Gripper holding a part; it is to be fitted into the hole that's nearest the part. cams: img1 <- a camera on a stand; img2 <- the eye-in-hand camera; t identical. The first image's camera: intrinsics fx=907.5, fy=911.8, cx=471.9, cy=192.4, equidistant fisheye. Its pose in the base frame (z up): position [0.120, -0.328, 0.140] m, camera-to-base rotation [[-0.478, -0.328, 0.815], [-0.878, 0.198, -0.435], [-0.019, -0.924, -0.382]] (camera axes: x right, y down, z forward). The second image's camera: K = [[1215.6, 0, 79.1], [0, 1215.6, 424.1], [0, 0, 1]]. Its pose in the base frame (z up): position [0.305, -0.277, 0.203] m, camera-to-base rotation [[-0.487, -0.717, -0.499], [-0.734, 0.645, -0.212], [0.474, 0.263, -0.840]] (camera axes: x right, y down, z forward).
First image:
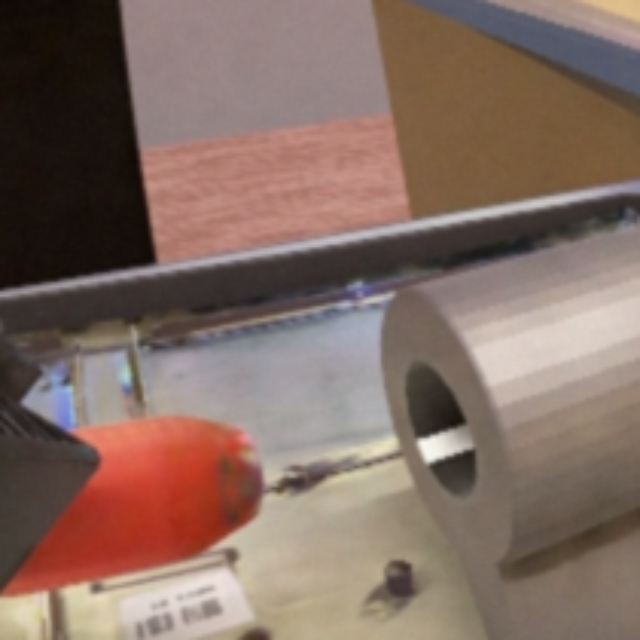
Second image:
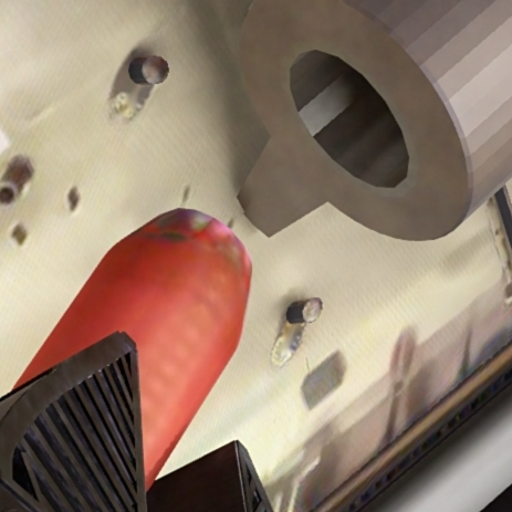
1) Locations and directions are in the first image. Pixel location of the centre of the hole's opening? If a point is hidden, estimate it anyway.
[439, 431]

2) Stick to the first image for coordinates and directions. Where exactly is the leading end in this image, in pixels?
[249, 465]

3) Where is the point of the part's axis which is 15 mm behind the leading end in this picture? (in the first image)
[155, 487]

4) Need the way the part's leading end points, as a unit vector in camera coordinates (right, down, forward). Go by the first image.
[0.77, -0.07, 0.64]

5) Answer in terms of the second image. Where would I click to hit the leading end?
[213, 235]

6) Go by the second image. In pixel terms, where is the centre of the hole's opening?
[347, 121]

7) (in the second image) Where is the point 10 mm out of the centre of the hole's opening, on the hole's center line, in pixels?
[302, 160]

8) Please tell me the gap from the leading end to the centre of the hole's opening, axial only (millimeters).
30.6

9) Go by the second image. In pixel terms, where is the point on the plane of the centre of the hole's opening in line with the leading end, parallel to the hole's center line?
[356, 112]

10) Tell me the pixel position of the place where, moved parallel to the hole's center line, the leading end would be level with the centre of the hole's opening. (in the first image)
[433, 409]

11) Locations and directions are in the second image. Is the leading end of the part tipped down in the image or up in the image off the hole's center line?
Up

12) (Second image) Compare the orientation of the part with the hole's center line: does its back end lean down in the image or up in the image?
Down

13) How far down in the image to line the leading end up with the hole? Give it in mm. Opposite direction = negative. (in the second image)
0.2

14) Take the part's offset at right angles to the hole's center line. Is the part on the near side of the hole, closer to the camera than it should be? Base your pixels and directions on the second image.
Yes

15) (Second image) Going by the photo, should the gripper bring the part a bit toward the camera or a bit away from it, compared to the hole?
A bit away from the camera, 3.6 mm.

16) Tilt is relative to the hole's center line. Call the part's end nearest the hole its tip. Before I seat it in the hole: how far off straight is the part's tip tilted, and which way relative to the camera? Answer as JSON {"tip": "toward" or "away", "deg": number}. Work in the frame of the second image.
{"tip": "away", "deg": 4.9}

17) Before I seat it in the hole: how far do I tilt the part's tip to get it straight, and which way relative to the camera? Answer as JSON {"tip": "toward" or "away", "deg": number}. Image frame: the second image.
{"tip": "toward", "deg": 4.9}

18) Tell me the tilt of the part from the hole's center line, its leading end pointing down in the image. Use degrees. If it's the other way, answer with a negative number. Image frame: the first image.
1.9
